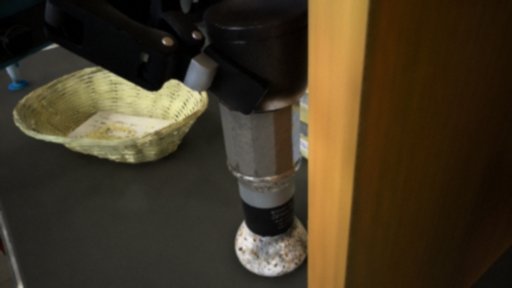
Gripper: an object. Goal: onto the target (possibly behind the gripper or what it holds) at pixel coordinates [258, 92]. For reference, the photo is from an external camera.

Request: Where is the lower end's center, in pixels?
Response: (265, 90)
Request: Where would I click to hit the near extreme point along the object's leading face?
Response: (267, 111)
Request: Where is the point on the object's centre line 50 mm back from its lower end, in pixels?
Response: (257, 7)
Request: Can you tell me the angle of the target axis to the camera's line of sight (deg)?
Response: 63°
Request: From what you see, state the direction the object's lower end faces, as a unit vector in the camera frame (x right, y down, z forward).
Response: [0.10, 0.81, 0.58]
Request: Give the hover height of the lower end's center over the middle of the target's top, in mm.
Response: 1.9 mm
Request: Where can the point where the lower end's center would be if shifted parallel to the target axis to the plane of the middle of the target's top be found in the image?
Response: (265, 92)
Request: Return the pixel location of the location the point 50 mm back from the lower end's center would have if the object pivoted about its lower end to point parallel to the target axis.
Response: (259, 6)
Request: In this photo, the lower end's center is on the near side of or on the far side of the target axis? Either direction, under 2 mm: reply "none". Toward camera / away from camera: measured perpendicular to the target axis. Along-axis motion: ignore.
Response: none
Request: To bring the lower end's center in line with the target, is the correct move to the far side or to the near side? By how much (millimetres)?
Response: Far side, 1.0 mm
